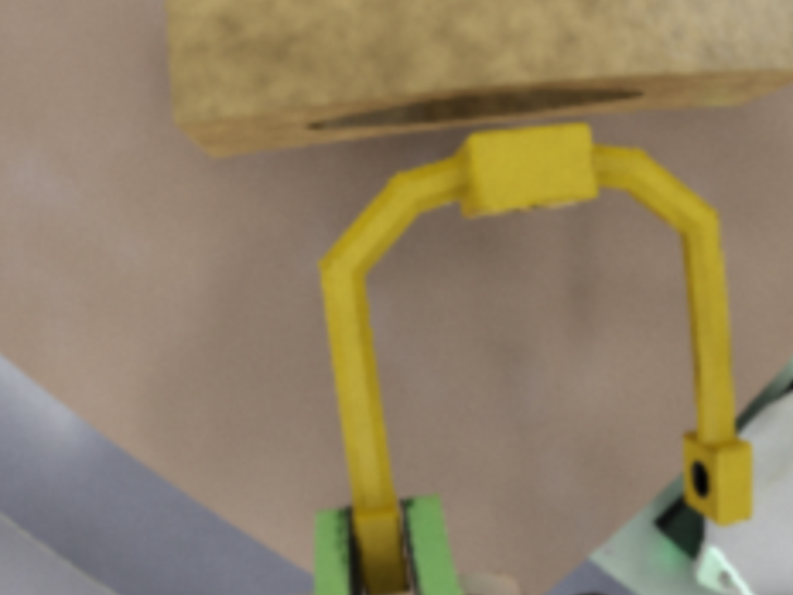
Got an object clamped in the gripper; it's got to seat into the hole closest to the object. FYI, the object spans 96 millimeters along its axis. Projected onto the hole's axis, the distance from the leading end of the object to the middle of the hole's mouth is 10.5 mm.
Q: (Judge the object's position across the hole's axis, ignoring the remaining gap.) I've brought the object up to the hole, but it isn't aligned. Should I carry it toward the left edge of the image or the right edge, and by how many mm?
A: The left edge, 7 mm
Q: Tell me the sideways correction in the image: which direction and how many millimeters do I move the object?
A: Left, 7 mm
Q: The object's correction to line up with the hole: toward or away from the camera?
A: Away
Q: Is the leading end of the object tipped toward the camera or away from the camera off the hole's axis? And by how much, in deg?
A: toward, 1°
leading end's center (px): [517, 136]
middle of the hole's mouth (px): [481, 107]
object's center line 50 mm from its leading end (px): [545, 360]
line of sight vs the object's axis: 82°
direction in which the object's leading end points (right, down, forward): [-0.13, -0.99, -0.04]
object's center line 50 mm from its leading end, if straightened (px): [547, 361]
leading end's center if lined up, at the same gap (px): [488, 149]
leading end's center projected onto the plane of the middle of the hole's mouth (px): [510, 91]
